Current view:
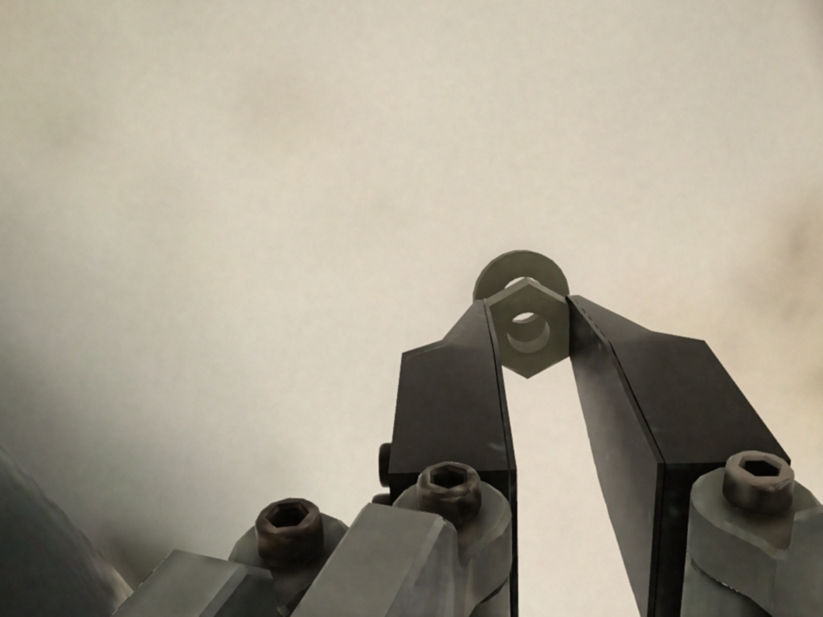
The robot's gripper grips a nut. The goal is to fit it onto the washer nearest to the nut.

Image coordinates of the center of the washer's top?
x=523, y=300

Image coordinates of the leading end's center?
x=525, y=322

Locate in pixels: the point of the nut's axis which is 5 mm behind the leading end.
x=527, y=331

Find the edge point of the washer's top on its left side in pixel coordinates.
x=475, y=301

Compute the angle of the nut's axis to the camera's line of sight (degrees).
18

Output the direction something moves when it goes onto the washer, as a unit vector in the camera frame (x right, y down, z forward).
[-0.16, -0.21, 0.97]

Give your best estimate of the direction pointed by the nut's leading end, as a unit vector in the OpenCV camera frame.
[0.04, -0.28, 0.96]

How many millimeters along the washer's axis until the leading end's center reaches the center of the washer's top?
7.6 mm

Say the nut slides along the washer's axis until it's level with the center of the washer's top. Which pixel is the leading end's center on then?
x=512, y=312

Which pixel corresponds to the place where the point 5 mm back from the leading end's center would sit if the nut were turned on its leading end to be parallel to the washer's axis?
x=534, y=328

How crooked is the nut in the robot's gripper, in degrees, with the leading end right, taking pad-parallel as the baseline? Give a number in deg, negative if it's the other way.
0

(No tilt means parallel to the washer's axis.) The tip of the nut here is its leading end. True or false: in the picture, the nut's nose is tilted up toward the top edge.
True

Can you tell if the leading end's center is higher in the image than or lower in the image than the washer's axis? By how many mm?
2.1 mm lower

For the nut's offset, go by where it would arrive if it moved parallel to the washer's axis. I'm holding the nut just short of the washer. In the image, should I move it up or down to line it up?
up

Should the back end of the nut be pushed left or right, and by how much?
Right, 12°

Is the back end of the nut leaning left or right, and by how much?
Left, 12°
